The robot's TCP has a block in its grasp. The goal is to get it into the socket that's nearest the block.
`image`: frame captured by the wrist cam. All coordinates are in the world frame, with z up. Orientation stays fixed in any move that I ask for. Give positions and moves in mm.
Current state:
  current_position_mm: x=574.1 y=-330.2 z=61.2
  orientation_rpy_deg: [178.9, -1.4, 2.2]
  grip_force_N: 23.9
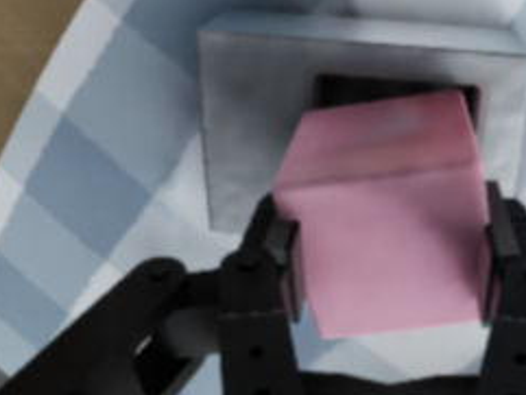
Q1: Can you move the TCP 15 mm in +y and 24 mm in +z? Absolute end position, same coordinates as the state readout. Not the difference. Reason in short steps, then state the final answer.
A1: Now at x=574.1 y=-330.2 z=61.2
Move by x=0.0 y=15.0 z=24.0
x: 574.1 + 0.0 = 574.1
y: -330.2 + 15.0 = -315.2
z: 61.2 + 24.0 = 85.2
So: x=574.1 y=-315.2 z=85.2
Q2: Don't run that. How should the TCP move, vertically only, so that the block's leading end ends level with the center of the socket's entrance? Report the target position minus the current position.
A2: x=0.0 y=0.0 z=-0.7
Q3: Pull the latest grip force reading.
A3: 23.9 N
